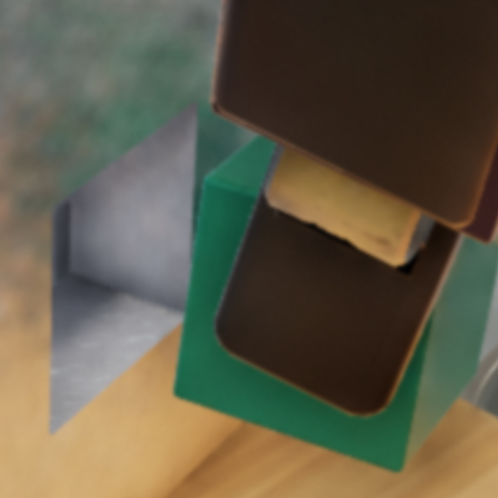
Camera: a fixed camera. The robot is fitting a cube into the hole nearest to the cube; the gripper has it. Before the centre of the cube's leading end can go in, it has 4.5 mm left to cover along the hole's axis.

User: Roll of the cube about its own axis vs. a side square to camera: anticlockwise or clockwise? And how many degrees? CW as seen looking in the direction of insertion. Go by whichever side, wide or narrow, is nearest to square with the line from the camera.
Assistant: 27 degrees anticlockwise
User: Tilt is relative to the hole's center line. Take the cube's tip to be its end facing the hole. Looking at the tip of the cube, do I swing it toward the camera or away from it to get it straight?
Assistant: Away
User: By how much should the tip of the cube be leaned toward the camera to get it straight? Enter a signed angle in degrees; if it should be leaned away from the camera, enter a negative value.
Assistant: -6°
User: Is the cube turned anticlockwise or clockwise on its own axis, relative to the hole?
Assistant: clockwise
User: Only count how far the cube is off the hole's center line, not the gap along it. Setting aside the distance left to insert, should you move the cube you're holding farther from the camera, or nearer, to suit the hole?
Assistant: Nearer
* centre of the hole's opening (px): [124, 266]
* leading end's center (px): [235, 245]
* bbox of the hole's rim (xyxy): [49, 99, 198, 437]
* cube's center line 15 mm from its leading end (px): [349, 281]
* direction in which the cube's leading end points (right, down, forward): [-0.90, -0.28, 0.33]
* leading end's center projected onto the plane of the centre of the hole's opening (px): [203, 234]
